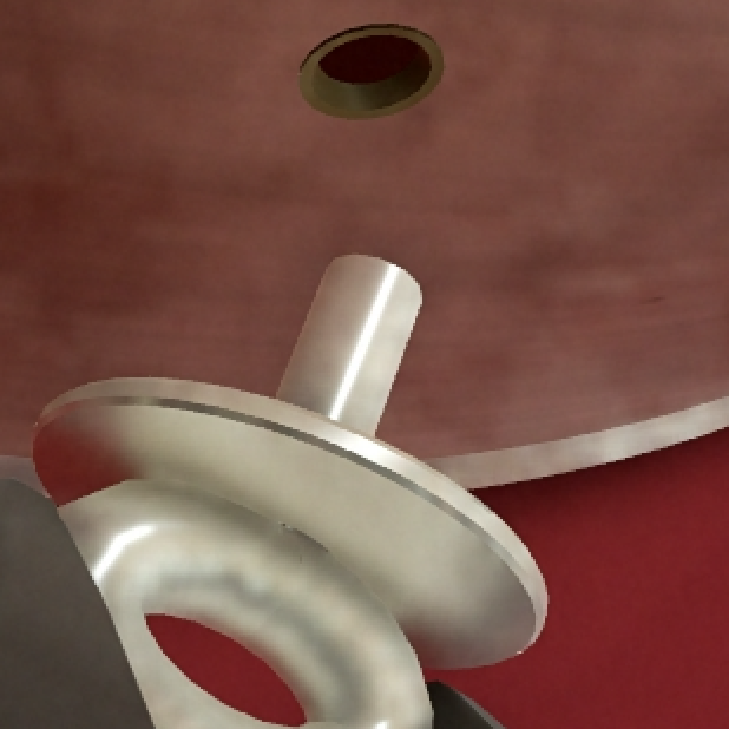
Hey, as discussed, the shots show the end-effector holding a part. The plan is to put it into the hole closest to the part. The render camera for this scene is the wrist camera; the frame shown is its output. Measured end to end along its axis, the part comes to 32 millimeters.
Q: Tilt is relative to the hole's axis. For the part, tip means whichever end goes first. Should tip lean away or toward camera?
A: toward
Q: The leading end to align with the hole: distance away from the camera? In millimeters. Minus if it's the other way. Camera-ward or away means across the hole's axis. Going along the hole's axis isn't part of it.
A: -7
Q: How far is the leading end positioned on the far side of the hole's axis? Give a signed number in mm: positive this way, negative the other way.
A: 7
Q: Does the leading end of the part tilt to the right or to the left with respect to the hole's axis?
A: right
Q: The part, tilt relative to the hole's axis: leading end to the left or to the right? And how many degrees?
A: 24° right
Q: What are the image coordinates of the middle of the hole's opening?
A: (371, 76)
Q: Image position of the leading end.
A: (373, 284)
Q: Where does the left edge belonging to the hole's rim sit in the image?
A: (314, 86)
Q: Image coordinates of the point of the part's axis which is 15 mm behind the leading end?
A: (285, 519)
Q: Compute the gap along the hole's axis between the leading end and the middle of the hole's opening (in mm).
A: 9
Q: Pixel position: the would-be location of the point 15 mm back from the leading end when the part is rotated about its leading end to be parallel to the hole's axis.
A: (411, 538)
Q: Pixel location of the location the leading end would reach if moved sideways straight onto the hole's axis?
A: (394, 218)
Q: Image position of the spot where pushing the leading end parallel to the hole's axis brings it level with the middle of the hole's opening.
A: (353, 148)
